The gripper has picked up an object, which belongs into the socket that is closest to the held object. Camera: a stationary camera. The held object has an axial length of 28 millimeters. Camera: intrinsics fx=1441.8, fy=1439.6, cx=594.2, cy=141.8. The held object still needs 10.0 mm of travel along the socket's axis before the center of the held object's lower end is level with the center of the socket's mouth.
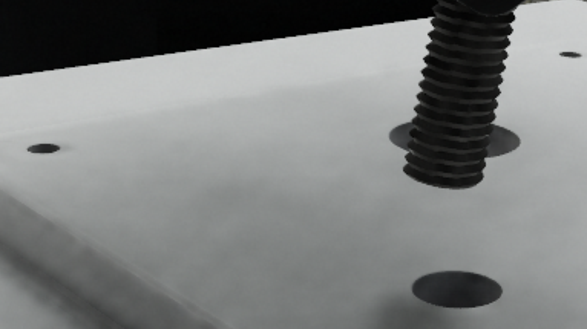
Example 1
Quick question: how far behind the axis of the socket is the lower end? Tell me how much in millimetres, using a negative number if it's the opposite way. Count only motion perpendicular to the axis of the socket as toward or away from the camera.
5.3
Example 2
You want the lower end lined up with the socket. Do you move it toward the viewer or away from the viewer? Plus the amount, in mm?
Toward, 5.3 mm
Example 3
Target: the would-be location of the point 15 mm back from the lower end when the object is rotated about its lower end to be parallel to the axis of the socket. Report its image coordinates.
(449, 33)
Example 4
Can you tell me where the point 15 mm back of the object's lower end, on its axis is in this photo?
(470, 34)
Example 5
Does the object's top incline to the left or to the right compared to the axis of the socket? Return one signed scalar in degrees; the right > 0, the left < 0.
7.8
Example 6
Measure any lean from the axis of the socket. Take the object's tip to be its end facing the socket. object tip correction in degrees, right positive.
7.8
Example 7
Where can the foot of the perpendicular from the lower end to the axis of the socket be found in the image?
(462, 195)
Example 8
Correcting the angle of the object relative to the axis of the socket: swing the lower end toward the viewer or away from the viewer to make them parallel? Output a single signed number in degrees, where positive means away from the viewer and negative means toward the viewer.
1.5
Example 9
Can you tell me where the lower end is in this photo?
(442, 176)
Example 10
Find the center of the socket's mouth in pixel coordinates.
(457, 288)
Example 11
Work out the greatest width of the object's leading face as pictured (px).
81 px
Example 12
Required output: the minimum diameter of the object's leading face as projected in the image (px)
25 px
